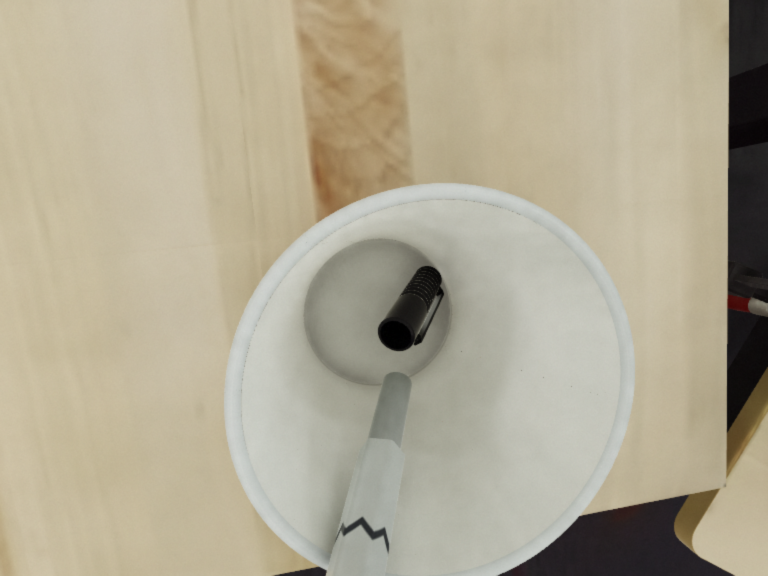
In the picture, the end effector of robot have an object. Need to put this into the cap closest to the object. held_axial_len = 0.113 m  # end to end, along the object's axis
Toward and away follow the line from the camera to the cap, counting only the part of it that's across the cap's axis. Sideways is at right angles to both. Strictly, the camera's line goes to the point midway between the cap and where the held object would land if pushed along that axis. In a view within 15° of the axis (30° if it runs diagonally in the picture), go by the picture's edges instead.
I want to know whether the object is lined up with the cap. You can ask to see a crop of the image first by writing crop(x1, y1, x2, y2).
crop(330, 270, 510, 450)
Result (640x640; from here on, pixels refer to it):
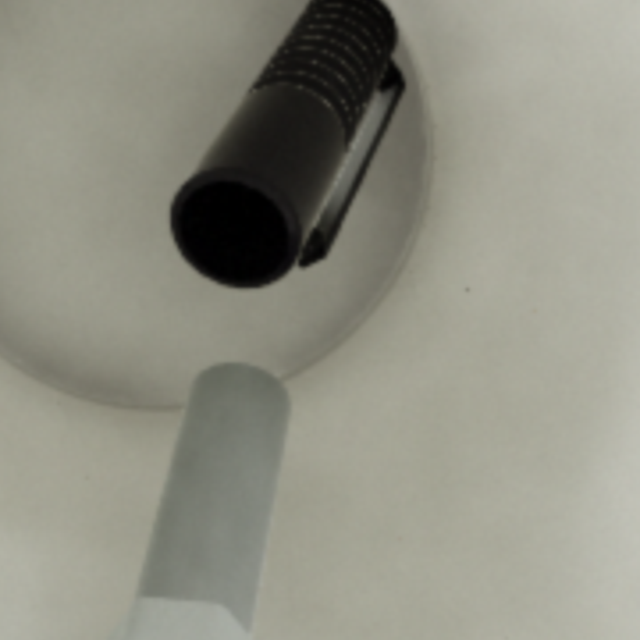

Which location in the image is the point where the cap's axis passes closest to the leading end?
[190, 306]

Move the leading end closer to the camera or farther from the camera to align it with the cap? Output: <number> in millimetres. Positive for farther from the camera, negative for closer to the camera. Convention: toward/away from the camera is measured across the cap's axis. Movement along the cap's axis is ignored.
-6.6

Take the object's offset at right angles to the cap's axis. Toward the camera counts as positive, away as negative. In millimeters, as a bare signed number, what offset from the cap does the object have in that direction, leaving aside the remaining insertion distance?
-6.6

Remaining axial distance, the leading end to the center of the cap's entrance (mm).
12.5 mm

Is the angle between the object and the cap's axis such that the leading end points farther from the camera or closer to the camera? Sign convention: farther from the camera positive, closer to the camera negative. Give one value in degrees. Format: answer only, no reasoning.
0.0

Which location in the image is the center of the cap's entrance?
[233, 231]

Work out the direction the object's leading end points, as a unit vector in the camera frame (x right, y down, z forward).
[0.17, -0.48, 0.86]

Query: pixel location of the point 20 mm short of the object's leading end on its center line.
[200, 580]

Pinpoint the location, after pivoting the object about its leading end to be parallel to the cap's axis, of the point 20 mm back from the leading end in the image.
[162, 562]

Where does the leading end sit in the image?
[239, 404]

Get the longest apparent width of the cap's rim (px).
115 px

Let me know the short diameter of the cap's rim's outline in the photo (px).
94 px

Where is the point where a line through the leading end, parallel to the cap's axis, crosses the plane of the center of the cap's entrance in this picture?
[278, 323]

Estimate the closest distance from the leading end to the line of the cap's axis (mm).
9.9 mm
